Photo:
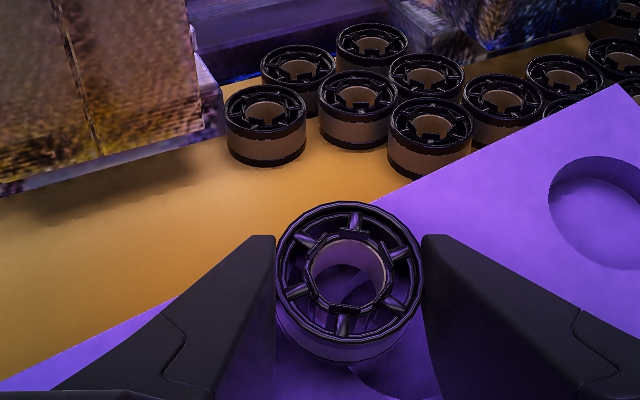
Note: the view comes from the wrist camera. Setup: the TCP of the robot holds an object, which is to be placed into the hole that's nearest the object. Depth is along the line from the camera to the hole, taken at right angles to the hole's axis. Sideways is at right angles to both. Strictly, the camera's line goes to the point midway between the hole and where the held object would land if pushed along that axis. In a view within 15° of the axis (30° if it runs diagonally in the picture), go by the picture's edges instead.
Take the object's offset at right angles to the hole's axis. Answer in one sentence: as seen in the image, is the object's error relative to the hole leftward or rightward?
Its error is leftward.
